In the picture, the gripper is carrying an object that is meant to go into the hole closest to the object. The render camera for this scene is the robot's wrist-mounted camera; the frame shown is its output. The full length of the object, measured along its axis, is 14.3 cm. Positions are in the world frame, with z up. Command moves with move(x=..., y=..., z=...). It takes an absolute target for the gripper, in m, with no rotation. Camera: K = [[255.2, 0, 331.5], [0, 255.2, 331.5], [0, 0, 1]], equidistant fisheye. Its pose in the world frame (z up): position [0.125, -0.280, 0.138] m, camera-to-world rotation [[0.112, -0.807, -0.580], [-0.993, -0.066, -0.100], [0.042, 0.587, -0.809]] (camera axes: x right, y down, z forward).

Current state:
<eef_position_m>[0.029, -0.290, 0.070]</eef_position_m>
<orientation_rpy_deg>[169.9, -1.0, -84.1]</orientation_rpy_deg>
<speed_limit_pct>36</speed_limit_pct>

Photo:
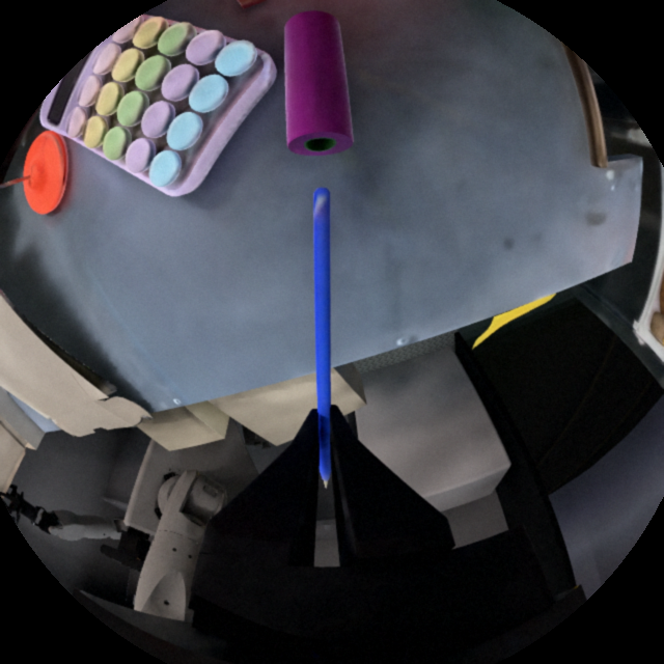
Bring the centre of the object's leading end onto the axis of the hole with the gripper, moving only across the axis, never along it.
move(x=0.032, y=-0.290, z=0.079)
